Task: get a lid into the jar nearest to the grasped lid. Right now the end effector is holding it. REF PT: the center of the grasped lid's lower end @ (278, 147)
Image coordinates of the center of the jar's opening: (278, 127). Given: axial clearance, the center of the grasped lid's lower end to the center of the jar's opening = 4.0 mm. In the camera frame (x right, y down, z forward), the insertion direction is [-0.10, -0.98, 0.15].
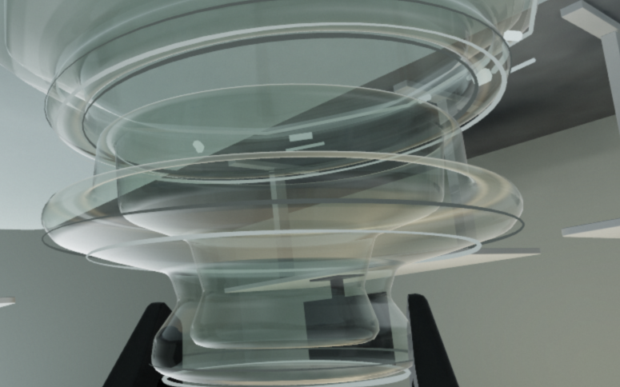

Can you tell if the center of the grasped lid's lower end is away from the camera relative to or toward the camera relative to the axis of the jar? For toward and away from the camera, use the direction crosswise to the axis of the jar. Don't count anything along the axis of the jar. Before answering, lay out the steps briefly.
Leading end at (278, 147), jar at (278, 127)
Gap along the axis ≈ 4.0 mm
Pushed straight in, it lands at (277, 130)
Its miss has a component of 2.7 px away from the camera
Scale that way ≈ 1.44 px/mm
Offset = 2.7 / 1.44 = 1.9 mm
Answer: Away
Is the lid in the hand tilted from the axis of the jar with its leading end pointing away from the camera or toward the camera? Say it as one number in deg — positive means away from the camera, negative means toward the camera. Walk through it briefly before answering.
If it were straight, the lid would be seen about 74° from end-on
It's seen about 74° from end-on
Its tail end leans 74 - 74 = 0°
Answer: 0
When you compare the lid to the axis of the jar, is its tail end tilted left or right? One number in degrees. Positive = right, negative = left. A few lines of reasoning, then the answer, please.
Leading end at (278, 147)
30 mm back along its center line: (283, 284)
If it were straight, that would be at (292, 283)
The difference has a component of 9.7 px left
At about 4.7 px/mm, that's 9.7 / 4.7 = 2.1 mm
Its tail end leans asin(2.1 / 30) = 4° that way, so its leading end points right
Answer: -4
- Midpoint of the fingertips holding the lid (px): (286, 306)
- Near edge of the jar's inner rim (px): (269, 39)
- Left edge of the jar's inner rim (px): (91, 147)
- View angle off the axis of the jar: 72°
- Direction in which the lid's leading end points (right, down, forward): [-0.03, -0.99, 0.14]
